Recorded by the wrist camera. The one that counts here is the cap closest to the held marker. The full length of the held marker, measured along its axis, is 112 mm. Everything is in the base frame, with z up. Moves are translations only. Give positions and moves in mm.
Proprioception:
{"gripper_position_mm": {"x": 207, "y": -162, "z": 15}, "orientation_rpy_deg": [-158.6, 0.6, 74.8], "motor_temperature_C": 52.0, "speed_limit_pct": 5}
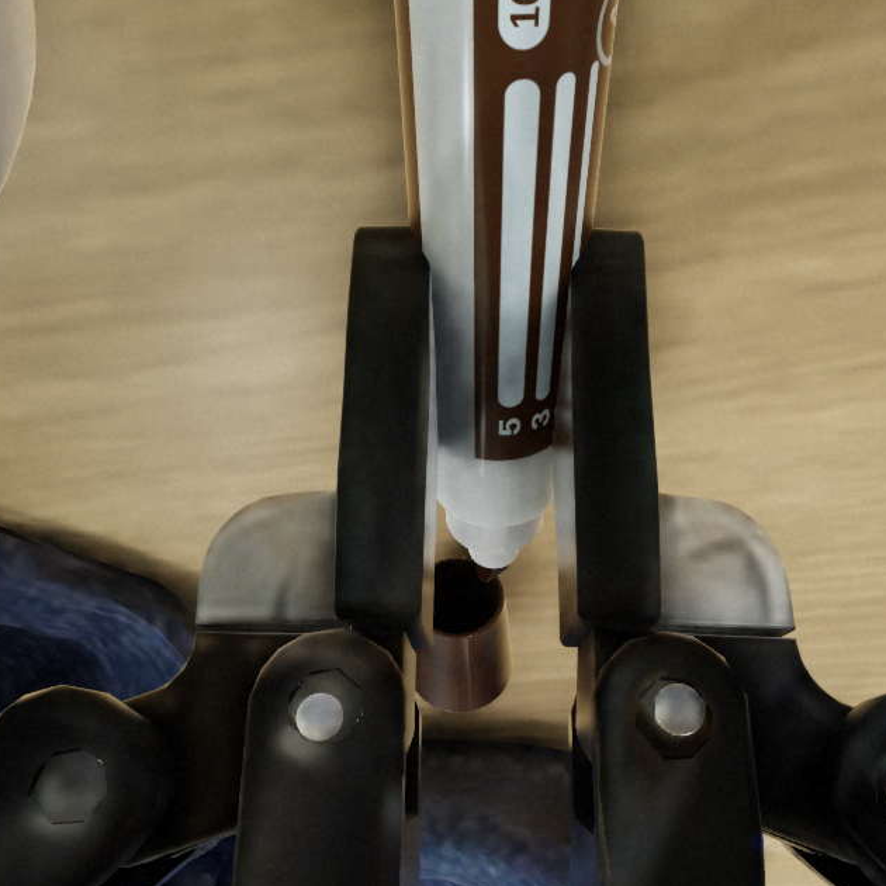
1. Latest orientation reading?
[-158.6, 0.6, 74.8]
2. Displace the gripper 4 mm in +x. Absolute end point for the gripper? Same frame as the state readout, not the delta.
{"x": 211, "y": -162, "z": 15}
